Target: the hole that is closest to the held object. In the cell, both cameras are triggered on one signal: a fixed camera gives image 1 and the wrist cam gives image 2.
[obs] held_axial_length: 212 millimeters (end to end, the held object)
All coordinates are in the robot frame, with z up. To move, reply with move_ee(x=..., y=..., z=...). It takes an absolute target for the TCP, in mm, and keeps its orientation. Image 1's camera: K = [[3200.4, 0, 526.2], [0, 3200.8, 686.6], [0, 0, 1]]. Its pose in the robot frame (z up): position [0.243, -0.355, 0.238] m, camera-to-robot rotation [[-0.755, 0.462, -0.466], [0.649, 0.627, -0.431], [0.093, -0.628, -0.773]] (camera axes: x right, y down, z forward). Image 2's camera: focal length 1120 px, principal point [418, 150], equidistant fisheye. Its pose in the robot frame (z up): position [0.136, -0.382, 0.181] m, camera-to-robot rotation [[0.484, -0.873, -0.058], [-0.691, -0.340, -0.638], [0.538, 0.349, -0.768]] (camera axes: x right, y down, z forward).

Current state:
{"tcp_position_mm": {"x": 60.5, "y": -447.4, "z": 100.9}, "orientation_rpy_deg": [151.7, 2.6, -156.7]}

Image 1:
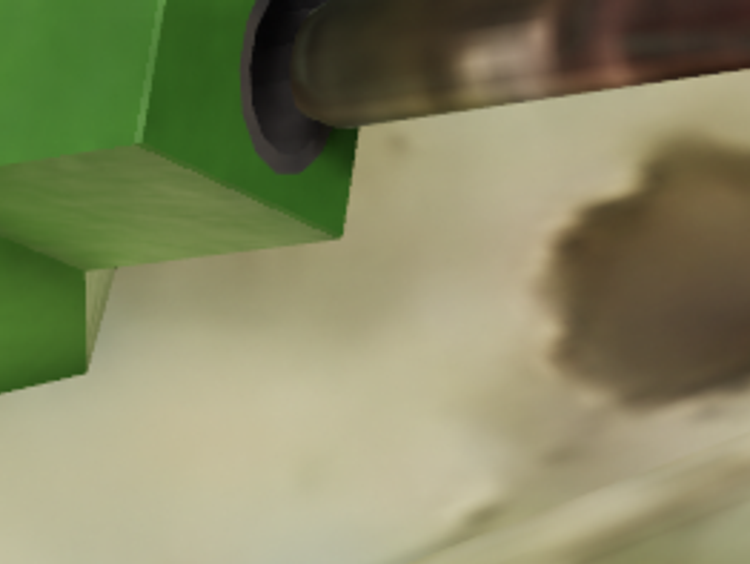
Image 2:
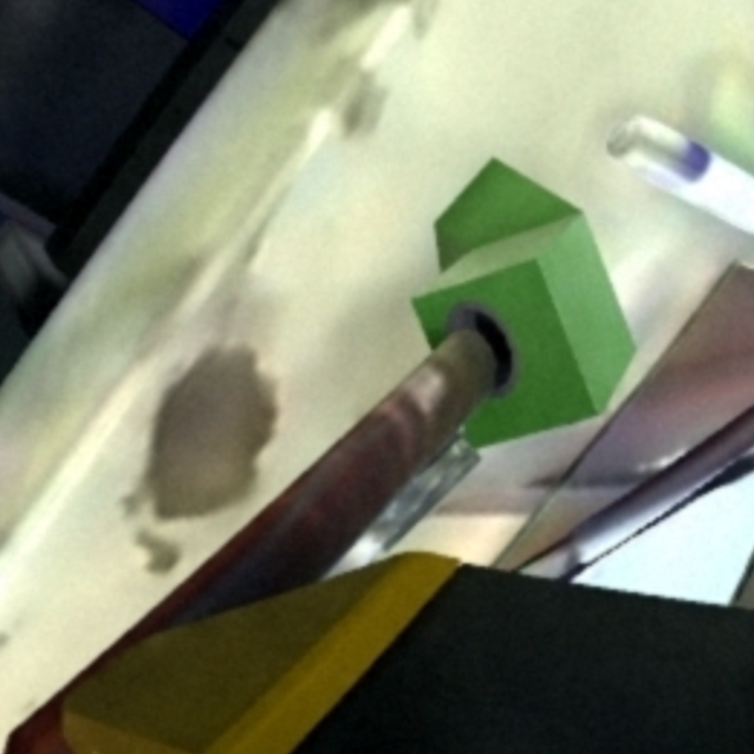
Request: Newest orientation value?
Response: [151.7, 2.6, -156.7]

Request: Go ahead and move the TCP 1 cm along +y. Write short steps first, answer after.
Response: Now at {"x": 60.5, "y": -447.4, "z": 100.9}
Move by {"x": 0.0, "y": 10.0, "z": 0.0}
x: 60.5 + 0.0 = 60.5
y: -447.4 + 10.0 = -437.4
z: 100.9 + 0.0 = 100.9
So: move_ee(x=60.5, y=-437.4, z=100.9)

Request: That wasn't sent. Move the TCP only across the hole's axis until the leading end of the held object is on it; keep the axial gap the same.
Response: move_ee(x=60.4, y=-447.3, z=100.7)
